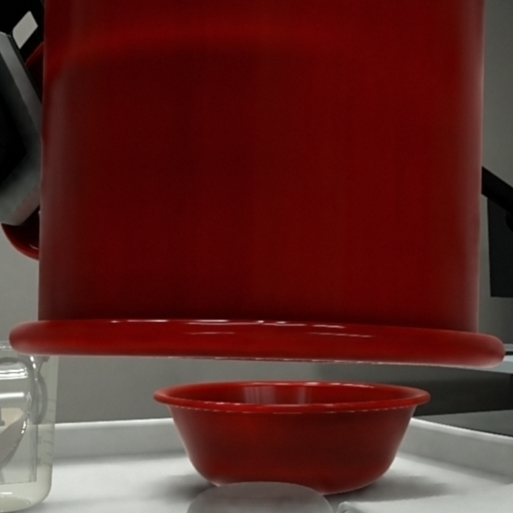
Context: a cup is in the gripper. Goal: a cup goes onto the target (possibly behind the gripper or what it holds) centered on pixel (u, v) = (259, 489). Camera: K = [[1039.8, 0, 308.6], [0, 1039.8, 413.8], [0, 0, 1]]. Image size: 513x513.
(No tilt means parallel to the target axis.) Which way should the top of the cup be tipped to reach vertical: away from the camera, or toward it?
toward
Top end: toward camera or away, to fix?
toward
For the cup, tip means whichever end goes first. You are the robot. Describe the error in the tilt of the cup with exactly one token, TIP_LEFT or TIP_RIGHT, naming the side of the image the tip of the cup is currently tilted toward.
TIP_LEFT
